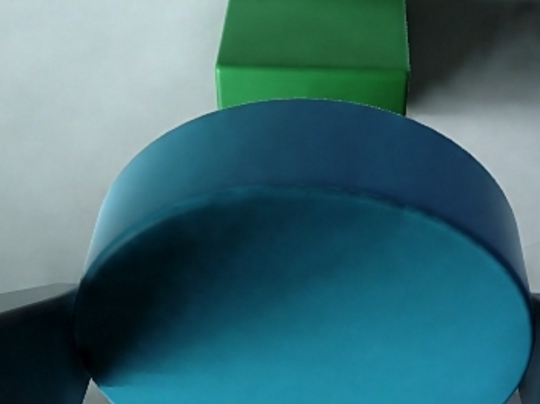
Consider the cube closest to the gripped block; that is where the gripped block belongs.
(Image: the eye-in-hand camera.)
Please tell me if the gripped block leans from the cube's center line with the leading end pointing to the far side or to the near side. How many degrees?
0 deg

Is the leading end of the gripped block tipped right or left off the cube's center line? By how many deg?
1 deg left

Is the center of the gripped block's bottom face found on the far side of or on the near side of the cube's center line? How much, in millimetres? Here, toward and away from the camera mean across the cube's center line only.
2.3 mm to the near side

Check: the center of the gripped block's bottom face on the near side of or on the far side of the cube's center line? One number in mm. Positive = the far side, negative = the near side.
-2.3
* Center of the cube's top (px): [311, 145]
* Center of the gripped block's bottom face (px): [307, 261]
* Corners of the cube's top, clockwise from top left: [211, 64], [412, 71], [397, 215], [223, 210]
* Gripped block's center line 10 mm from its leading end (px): [305, 325]
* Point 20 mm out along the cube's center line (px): [305, 244]
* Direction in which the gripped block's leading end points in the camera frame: [0.02, -0.69, 0.72]
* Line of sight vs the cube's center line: 40 deg
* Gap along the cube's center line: 25.2 mm
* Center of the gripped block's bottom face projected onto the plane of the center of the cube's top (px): [314, 133]
